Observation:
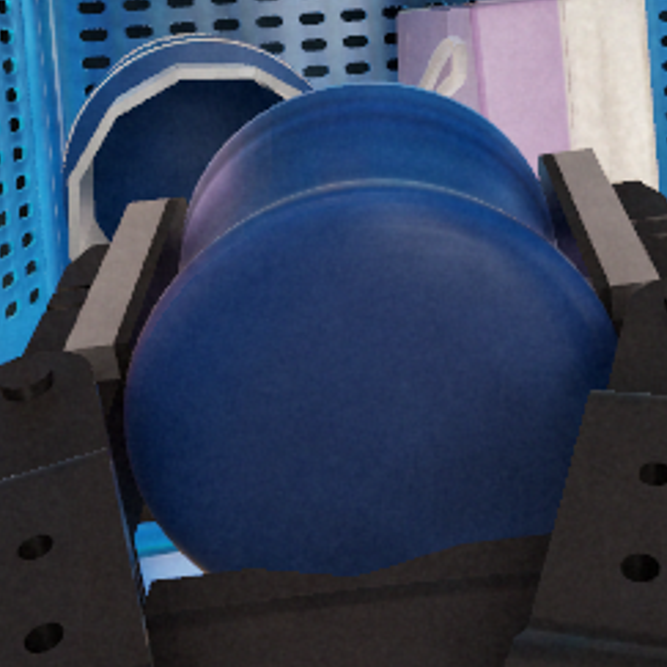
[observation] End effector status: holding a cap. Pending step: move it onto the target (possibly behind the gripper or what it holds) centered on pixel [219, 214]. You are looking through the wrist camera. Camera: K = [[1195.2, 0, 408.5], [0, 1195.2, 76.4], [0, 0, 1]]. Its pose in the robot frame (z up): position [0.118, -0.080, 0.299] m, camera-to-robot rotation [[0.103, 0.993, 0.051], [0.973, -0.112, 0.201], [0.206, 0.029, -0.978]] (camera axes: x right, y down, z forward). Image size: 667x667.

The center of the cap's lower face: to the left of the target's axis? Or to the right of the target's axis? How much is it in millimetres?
18.0 mm right
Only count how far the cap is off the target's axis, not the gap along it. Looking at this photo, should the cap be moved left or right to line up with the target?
It should be moved left.
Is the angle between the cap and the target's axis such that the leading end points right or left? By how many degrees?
8 degrees right
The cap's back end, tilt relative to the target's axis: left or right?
Left
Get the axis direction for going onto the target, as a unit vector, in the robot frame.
[0.00, 0.00, -1.00]
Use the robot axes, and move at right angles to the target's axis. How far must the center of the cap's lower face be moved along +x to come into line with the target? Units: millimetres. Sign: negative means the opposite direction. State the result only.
-5.6
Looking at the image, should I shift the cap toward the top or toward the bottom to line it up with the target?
Shift it toward the top of the image.
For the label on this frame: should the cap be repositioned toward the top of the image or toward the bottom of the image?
Top
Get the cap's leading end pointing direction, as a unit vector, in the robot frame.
[-0.28, 0.17, -0.95]
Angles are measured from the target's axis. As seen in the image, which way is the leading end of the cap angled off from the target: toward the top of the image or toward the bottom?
top
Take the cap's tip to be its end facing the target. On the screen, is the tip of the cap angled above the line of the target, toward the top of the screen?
Yes
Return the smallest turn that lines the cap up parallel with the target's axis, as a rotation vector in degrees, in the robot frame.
[-10, -16, 0]
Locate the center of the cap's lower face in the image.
[369, 256]
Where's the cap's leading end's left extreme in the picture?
[181, 251]
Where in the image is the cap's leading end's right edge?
[552, 261]
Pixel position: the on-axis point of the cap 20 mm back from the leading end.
[374, 340]
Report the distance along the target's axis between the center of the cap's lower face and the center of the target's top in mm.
Can't tell exactly from nearly end-on: roughly 9 to 27 mm. A side view would help.
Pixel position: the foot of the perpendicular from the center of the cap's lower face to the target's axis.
[225, 232]
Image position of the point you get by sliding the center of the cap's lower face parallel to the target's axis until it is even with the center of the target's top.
[350, 237]
